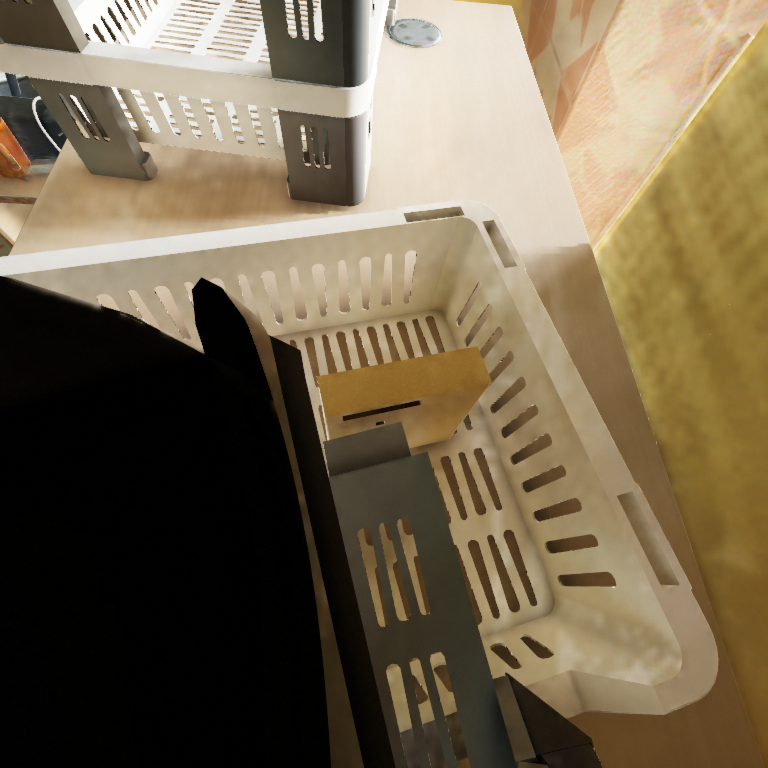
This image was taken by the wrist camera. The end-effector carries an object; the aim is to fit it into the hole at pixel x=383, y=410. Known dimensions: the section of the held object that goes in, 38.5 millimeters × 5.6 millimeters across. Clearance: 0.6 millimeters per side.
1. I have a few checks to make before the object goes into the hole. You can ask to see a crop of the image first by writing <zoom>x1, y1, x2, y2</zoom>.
<zoom>150, 318, 600, 768</zoom>
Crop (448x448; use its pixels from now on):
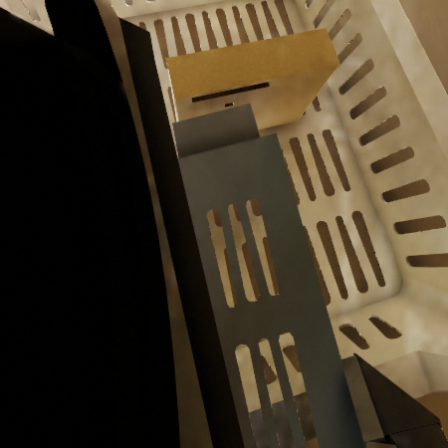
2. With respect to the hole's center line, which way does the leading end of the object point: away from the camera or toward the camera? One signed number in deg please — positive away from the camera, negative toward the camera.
-3
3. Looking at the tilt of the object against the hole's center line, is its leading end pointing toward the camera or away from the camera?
toward
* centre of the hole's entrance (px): (231, 91)
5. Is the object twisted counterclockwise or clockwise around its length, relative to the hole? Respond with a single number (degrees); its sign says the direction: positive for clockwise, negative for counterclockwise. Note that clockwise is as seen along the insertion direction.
-9
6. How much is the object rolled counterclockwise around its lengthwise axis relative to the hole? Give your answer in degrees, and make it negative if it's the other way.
9
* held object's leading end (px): (212, 114)
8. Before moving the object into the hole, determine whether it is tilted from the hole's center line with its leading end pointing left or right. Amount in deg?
right, 1 degree
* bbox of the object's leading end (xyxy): [171, 102, 251, 125]
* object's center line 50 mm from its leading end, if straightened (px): (238, 223)
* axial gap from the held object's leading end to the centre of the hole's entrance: 9 mm
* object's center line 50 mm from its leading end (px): (237, 224)
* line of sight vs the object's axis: 76 degrees
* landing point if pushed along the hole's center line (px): (208, 98)
